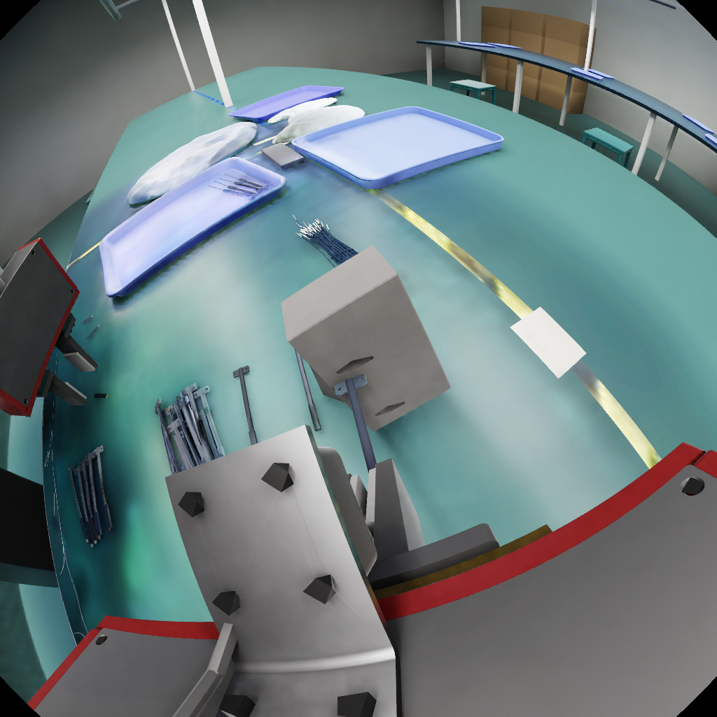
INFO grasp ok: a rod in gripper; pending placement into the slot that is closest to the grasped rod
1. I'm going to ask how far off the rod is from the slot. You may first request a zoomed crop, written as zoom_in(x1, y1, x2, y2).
zoom_in(250, 320, 420, 490)
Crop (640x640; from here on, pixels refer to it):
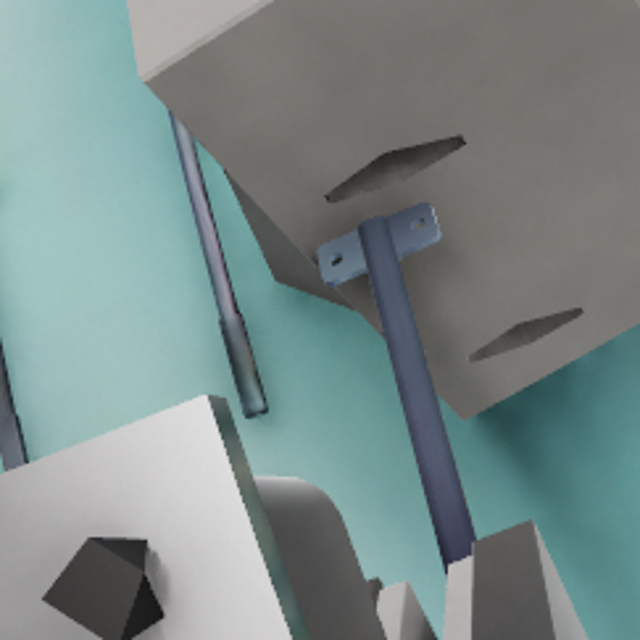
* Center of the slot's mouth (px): (393, 167)
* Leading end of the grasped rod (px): (372, 224)
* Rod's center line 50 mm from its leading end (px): (450, 517)
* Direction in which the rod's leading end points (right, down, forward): [-0.21, -0.66, 0.73]
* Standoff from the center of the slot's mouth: 2.4 mm
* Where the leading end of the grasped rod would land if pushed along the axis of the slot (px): (368, 213)

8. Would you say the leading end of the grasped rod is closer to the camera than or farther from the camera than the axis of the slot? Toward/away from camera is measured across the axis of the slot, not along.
Farther

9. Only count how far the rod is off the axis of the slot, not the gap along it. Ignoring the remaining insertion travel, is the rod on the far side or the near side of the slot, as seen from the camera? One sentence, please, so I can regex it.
It is on the far side.

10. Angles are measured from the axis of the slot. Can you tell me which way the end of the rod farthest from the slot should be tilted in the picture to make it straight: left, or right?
Right

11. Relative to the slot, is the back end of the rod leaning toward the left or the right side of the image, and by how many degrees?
Toward the left side, 4 degrees
